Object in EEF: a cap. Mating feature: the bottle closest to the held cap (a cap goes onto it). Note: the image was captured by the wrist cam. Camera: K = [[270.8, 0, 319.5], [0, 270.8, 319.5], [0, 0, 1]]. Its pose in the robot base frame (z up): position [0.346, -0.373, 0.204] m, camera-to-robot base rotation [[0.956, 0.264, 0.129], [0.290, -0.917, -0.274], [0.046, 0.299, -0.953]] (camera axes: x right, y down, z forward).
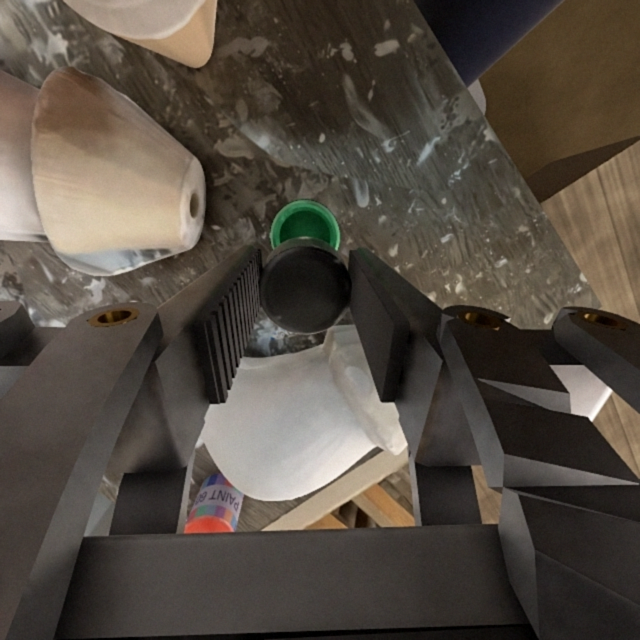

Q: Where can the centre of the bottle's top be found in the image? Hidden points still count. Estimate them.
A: [304, 238]
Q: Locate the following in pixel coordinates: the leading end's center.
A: [305, 279]
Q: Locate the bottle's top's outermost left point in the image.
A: [272, 238]
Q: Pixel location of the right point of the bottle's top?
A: [337, 238]
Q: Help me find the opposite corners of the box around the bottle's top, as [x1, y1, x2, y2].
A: [272, 203, 336, 270]
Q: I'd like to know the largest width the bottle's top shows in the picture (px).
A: 67
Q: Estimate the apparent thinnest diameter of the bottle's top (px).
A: 64
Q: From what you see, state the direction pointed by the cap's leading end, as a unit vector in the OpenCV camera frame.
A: [-0.06, -0.46, 0.88]
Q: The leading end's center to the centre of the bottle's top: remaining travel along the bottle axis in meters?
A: Hard to tell when looking along the axis: probably 0.0000 to 0.0140 m. A look from the side would help.
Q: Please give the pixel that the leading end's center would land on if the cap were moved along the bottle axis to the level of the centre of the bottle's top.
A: [305, 276]
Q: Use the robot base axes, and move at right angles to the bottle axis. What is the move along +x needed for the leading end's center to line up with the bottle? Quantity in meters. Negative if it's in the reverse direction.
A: -0.0048
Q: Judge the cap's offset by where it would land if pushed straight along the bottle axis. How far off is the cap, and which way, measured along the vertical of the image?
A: 16.6 mm toward the bottom
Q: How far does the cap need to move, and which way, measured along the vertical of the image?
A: 16.6 mm toward the top
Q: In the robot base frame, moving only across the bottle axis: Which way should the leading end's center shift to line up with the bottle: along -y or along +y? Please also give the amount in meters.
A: 0.0159 m +y
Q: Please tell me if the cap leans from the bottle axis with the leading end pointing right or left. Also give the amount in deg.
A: 1 degree left
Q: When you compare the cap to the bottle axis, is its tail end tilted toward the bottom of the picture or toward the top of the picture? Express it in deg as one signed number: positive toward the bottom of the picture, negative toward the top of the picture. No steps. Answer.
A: 10
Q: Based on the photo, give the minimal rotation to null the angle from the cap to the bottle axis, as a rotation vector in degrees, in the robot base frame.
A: [-10, -4, 0]
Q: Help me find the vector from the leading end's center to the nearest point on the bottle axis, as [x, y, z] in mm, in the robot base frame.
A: [-4.8, 15.9, 0.0]
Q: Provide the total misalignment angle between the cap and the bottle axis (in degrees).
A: 10
